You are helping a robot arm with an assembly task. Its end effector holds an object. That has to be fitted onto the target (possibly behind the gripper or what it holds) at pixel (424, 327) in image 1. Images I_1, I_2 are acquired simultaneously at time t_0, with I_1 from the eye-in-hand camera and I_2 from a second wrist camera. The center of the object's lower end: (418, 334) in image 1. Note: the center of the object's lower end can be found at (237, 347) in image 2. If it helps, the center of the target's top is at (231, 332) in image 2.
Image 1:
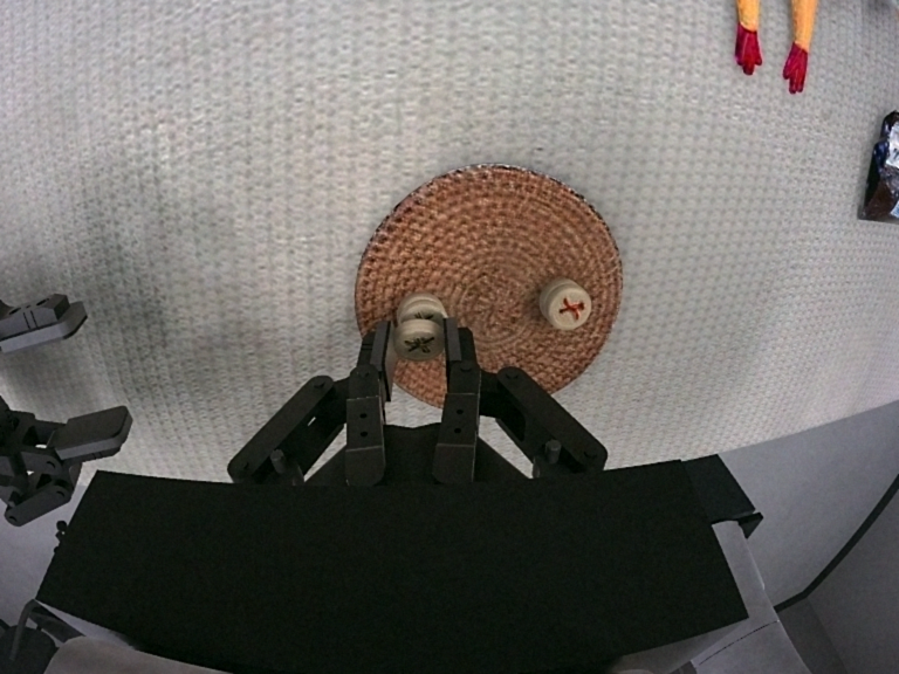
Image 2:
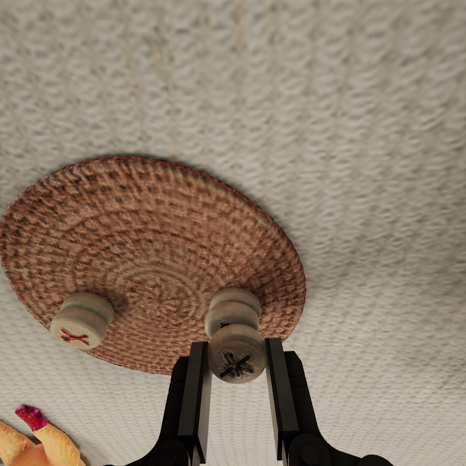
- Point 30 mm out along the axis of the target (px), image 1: (427, 359)
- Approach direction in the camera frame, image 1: [-0.10, -0.50, 0.86]
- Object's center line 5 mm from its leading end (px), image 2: (237, 354)
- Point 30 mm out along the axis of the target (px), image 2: (227, 400)
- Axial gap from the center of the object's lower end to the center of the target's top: 7.1 mm
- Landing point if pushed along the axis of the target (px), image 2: (237, 333)
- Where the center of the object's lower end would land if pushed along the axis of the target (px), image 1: (418, 327)
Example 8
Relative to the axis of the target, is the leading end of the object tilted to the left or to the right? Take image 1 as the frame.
Right
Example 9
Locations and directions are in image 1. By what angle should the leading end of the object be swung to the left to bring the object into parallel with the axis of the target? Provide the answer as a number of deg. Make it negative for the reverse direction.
3.4
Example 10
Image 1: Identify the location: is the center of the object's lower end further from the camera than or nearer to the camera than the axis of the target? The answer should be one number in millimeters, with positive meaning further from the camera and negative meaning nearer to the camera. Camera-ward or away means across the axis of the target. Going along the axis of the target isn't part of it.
-0.6
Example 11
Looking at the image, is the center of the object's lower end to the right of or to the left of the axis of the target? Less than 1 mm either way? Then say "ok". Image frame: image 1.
Left
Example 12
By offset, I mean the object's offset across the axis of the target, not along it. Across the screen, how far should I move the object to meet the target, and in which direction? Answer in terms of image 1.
3.0 mm to the right
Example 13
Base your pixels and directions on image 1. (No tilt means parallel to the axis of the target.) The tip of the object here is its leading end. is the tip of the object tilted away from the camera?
no
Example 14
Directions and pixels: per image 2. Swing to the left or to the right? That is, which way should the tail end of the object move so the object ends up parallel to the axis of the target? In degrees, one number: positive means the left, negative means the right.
1.3
